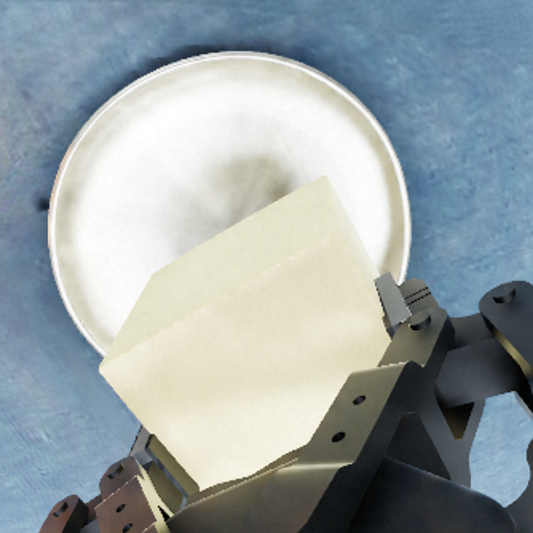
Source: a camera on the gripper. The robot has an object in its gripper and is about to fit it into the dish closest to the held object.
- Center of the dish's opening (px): [232, 246]
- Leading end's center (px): [285, 304]
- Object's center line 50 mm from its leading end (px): [285, 374]
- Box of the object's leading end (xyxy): [151, 173, 412, 413]
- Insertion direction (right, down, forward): [-0.08, -0.50, 0.86]
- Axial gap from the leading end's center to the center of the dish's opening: 5.9 mm
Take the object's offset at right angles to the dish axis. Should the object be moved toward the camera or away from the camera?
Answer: toward the camera
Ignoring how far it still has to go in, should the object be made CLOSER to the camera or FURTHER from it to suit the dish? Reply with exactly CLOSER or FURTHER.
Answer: CLOSER
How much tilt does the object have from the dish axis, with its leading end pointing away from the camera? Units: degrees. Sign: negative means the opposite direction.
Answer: +1
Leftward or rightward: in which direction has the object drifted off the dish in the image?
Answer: Rightward
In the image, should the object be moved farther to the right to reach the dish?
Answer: No
